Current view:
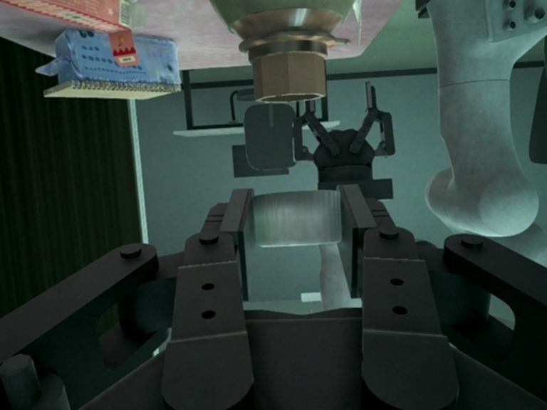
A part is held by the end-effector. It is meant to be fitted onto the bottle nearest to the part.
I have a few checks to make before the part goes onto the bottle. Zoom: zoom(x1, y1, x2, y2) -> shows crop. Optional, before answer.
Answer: zoom(170, 30, 420, 280)
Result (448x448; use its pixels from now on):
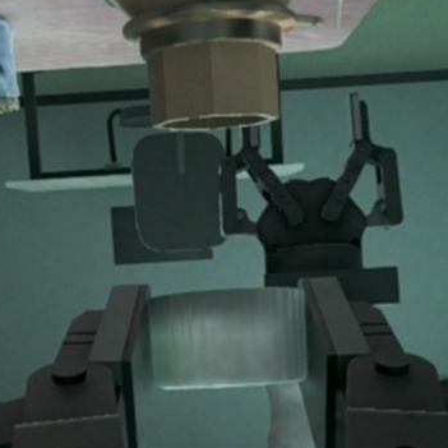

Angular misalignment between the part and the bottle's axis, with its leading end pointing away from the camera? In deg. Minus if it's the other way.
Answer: 9.9

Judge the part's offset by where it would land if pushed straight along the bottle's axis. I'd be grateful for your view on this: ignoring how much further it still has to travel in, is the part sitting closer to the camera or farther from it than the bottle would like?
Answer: closer
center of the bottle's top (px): (215, 122)
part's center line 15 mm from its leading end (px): (230, 377)
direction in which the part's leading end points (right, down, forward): [-0.05, -1.00, 0.06]
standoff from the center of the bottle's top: 0.0317 m
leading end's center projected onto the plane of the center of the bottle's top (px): (216, 119)
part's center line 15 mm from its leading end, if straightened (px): (230, 375)
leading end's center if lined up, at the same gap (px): (224, 292)
